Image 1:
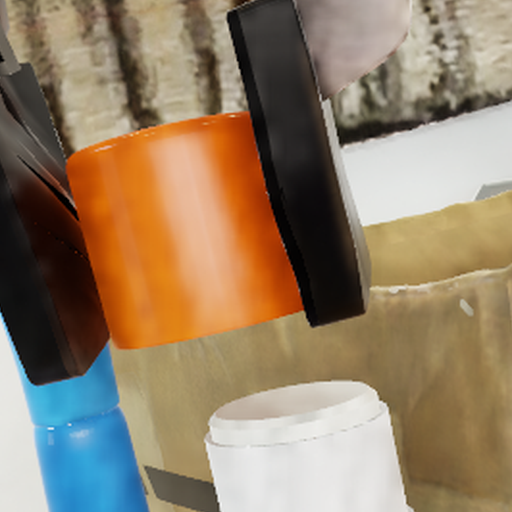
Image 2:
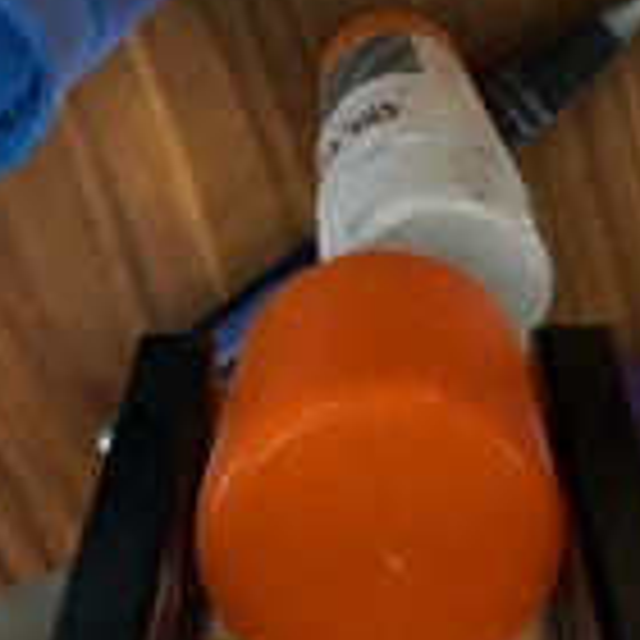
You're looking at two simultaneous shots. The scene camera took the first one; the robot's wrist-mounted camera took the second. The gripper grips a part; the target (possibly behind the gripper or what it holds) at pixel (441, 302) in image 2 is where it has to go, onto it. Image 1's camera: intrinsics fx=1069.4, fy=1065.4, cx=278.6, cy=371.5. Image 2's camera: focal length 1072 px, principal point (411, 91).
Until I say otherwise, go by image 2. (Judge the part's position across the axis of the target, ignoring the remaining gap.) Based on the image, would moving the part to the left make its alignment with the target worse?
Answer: Yes

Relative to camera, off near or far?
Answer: Far

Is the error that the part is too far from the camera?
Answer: Yes

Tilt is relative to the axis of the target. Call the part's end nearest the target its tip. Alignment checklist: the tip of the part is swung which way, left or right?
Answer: right

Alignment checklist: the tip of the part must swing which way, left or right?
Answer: left

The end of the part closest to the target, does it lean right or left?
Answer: It leans right.

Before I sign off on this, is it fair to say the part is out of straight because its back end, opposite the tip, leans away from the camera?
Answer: No
